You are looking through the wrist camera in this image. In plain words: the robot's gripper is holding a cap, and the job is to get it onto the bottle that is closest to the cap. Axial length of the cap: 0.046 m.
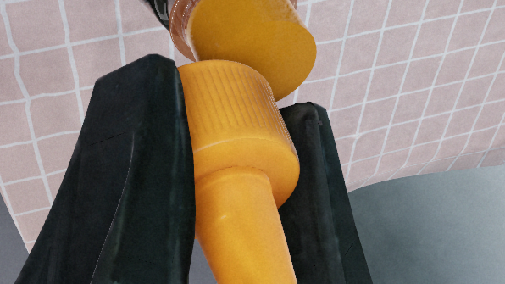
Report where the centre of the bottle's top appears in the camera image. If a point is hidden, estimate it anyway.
(262, 68)
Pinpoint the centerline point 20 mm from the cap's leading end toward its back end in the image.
(225, 194)
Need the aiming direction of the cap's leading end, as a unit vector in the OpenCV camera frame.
[-0.29, -0.69, 0.66]
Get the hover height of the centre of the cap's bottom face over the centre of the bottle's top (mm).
8.2
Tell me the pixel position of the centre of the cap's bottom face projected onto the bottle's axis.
(276, 93)
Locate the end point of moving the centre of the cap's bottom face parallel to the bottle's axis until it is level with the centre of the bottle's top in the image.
(187, 90)
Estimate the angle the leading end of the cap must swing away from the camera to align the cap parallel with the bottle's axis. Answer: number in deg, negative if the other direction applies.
-1
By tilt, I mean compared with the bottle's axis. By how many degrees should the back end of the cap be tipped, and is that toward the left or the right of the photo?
2°, toward the right.
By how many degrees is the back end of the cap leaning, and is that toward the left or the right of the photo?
2°, toward the left.
